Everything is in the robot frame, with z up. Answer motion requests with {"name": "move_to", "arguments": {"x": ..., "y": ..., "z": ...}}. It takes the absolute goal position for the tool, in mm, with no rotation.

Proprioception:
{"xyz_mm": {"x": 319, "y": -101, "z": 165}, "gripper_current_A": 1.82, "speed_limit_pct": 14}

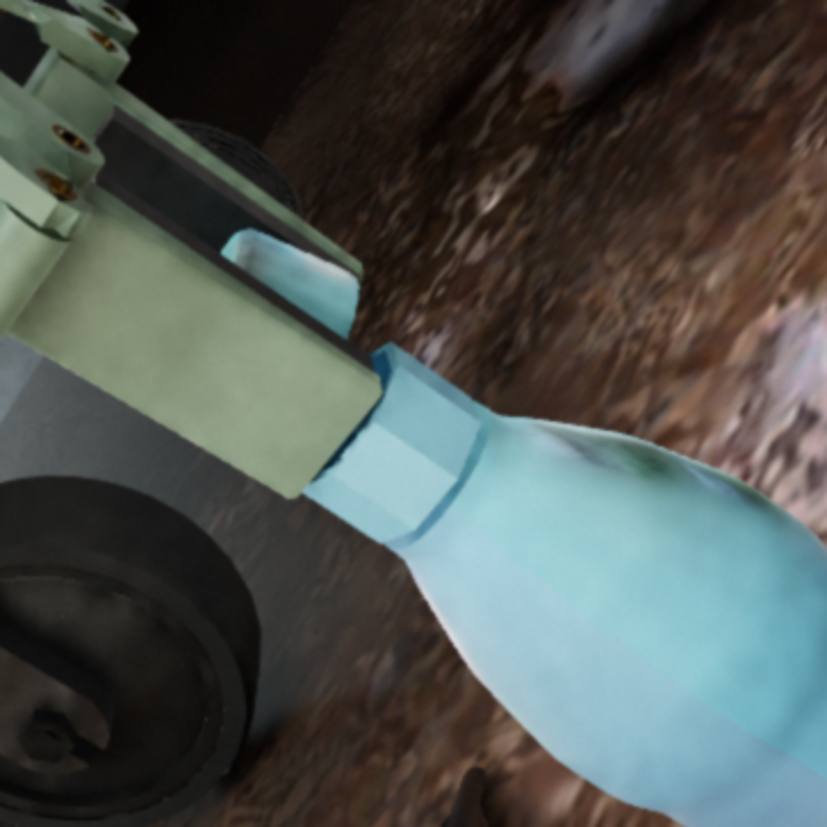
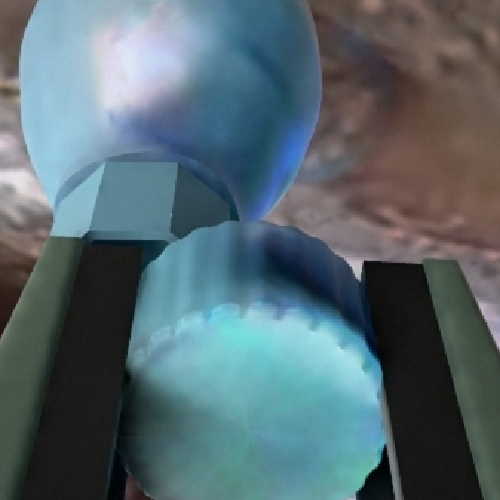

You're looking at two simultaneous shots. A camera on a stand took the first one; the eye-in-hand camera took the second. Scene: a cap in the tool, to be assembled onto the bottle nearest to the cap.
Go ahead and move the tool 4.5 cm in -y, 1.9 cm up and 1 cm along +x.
{"name": "move_to", "arguments": {"x": 329, "y": -146, "z": 184}}

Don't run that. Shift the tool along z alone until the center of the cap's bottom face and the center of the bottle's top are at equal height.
{"name": "move_to", "arguments": {"x": 319, "y": -101, "z": 161}}
